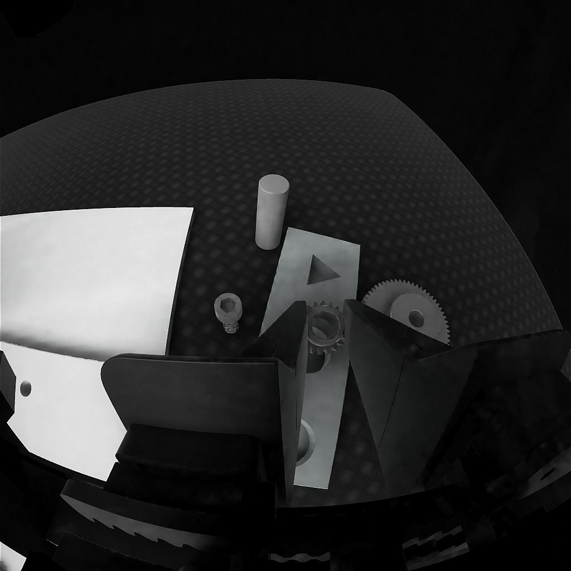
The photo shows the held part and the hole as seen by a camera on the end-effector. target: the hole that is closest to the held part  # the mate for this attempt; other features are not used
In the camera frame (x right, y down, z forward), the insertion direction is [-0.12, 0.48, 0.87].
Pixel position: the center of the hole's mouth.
(306, 348)

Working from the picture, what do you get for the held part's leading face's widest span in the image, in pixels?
50 px

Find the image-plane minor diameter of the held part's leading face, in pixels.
49 px

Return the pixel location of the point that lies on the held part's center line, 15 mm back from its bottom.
(323, 326)

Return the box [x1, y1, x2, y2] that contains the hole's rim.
[281, 325, 331, 373]

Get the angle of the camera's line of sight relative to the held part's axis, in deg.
8°

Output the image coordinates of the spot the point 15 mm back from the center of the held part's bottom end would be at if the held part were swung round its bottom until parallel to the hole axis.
(327, 316)

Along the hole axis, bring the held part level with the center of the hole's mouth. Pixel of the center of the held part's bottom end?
(314, 336)

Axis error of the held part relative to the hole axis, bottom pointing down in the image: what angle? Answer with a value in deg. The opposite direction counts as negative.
-16

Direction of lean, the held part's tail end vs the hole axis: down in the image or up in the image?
down

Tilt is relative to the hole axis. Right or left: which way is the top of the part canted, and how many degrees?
Left, 7 degrees

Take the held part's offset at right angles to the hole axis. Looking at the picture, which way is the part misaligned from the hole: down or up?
Up

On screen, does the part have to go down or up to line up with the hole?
Down
